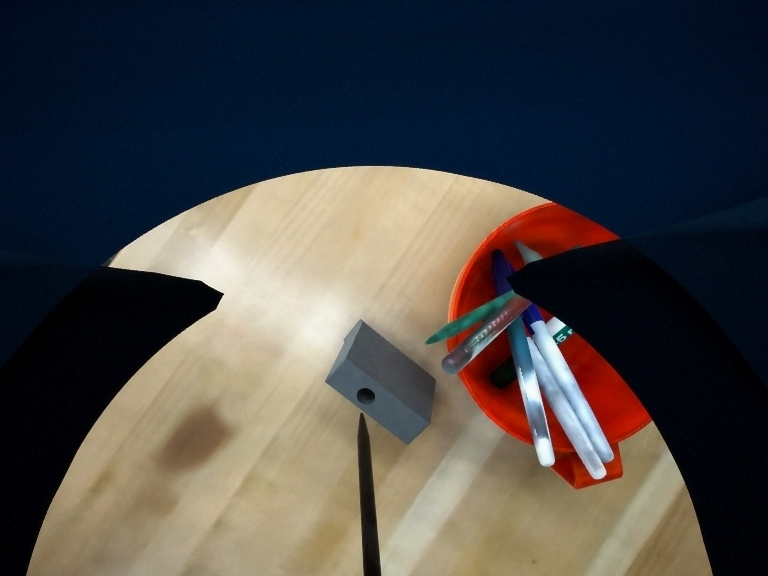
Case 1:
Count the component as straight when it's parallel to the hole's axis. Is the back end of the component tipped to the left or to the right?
right
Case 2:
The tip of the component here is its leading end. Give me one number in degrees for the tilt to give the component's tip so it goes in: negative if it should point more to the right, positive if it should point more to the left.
-13°
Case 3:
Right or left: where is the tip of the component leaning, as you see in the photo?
left
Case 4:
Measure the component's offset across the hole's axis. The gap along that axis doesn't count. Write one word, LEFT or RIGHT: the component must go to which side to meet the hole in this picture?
LEFT
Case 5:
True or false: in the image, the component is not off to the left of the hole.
True
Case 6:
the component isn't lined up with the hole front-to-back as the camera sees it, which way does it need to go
back, away from the camera
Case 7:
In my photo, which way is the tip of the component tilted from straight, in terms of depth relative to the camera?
Away from the camera
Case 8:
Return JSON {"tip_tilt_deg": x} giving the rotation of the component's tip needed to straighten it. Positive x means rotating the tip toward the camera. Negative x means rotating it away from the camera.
{"tip_tilt_deg": 4}
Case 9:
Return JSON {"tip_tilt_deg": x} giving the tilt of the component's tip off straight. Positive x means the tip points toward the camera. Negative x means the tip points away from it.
{"tip_tilt_deg": -4}
